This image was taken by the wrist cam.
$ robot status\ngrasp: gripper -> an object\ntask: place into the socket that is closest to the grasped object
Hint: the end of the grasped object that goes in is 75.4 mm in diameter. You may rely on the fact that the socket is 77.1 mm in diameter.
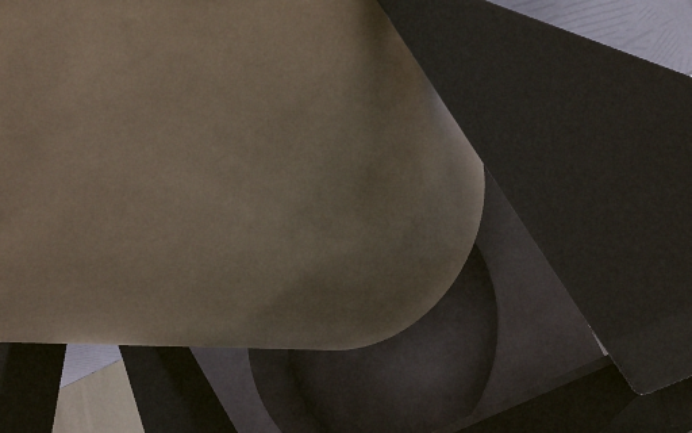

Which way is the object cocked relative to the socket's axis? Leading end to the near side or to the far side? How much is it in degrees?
1° to the far side
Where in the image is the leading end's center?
(341, 201)
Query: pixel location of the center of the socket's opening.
(356, 319)
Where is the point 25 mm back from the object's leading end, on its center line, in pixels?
(284, 170)
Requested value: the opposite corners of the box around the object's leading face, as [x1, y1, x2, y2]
[230, 69, 484, 349]
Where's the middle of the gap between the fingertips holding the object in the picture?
(195, 89)
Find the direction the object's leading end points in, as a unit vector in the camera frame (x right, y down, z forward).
[0.50, 0.24, 0.83]
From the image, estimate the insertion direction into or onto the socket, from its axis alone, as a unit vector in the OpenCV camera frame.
[0.50, 0.25, 0.83]
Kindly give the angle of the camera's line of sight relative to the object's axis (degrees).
35
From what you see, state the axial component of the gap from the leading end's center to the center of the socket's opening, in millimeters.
17.4
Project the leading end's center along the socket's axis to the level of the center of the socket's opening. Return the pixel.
(373, 217)
